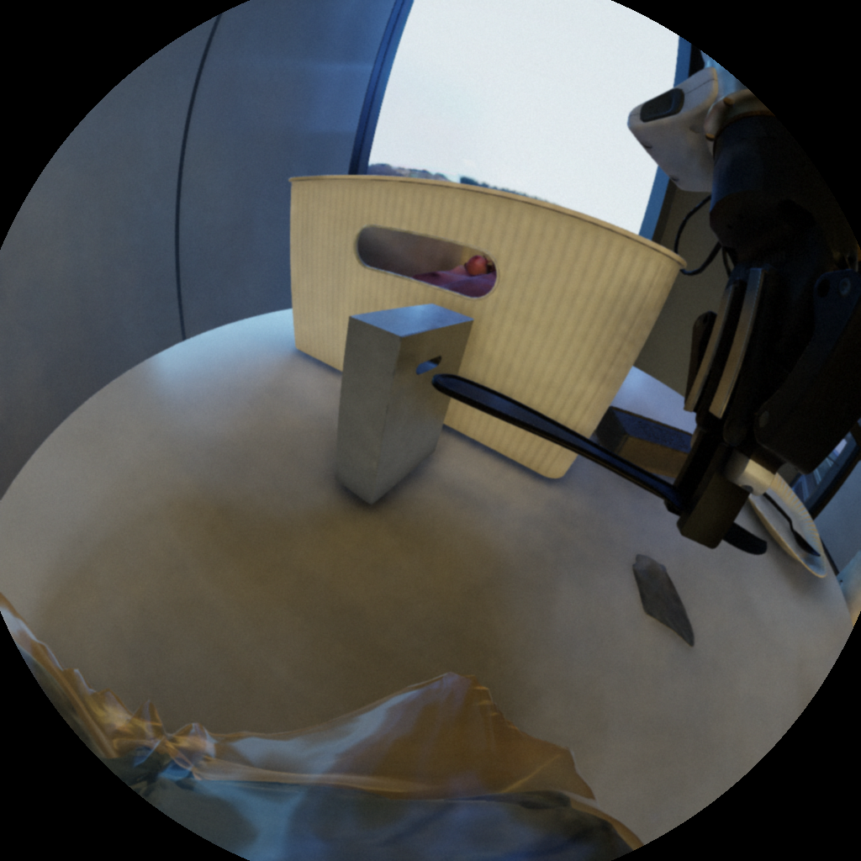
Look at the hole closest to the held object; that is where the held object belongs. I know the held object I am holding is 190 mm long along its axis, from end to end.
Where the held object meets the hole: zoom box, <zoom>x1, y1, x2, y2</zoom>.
<zoom>310, 240, 590, 520</zoom>
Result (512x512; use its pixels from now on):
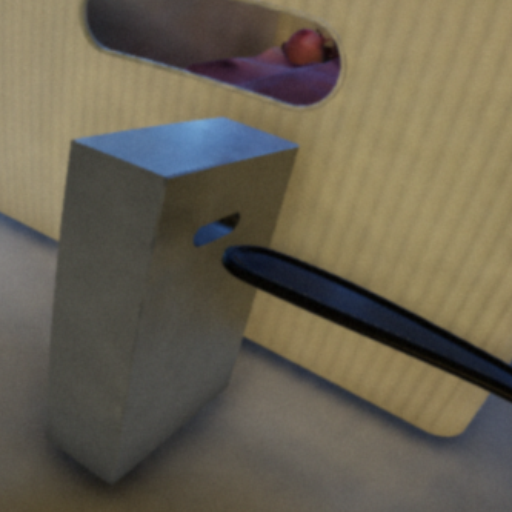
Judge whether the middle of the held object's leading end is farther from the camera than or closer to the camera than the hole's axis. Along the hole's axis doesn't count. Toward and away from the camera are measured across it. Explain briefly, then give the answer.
Leading end at [226, 251], hole at [217, 229]
Gap along the axis ≈ 7.1 mm
Pushed straight in, it lands at [201, 239]
Its miss has a component of 10.0 px closer to the camera
Scale that way ≈ 1.74 px/mm
Offset = 10.0 / 1.74 = 5.7 mm
Answer: closer
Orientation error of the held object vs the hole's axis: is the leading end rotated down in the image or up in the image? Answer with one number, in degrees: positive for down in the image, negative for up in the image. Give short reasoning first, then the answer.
Leading end at [226, 251]
50 mm back along its center line: [424, 345]
If it were straight, that would be at [422, 349]
The difference has a component of 4.3 px up in the image
At about 4.65 px/mm, that's 4.3 / 4.65 = 0.9 mm
Its tail end leans asin(0.9 / 50) = 1° that way, so its leading end points down in the image
Answer: +1
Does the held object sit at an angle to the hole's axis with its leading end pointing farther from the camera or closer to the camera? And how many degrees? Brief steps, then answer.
If it were straight, the held object would be seen about 67° from end-on
It's seen about 71° from end-on
Its tail end leans 71 - 67 = 4° farther from the camera, so its leading end points closer to the camera
Answer: 4° closer
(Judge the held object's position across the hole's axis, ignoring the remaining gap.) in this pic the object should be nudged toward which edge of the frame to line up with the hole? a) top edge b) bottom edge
a
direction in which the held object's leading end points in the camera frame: [-0.86, -0.44, 0.27]
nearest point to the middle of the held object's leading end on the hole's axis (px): [241, 240]
